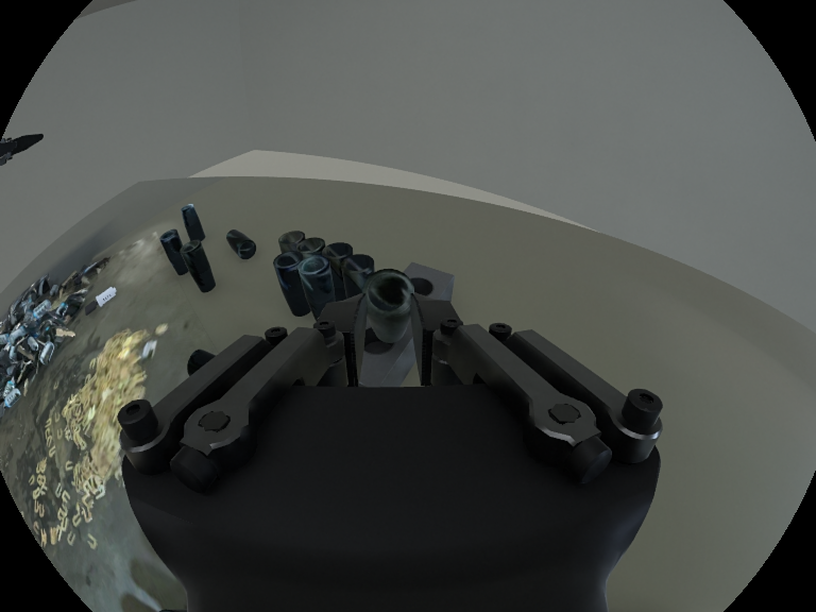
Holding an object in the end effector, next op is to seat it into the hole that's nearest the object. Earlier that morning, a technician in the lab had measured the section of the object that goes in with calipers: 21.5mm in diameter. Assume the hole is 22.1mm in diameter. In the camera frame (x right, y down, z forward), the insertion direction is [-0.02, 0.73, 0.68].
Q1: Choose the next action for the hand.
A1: Swing the object's top 24 degrees away from the camera, pivoting on its lower end. Shift the object 8.4 mm left and 2.3 mm towards the camera. Then slide it straight in.
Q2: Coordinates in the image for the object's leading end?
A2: (389,328)
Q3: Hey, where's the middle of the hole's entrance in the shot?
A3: (376,339)
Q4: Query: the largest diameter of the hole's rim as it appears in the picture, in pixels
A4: 36 px
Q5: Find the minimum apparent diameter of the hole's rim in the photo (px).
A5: 27 px
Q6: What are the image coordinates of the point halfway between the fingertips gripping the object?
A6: (388,297)
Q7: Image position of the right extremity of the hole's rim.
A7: (394,338)
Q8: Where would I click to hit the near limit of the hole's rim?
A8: (377,353)
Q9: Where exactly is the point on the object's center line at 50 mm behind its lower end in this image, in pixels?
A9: (388,293)
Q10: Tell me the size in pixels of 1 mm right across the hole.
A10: 1.6
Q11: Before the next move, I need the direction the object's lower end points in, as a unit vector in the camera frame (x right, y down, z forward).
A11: [-0.04, 0.39, 0.92]
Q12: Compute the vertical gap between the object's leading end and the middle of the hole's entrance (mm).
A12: 7.2 mm
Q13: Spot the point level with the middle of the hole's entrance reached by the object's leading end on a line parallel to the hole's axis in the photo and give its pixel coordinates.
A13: (390,336)
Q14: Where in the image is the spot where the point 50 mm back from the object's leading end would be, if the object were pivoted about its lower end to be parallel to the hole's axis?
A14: (387,260)
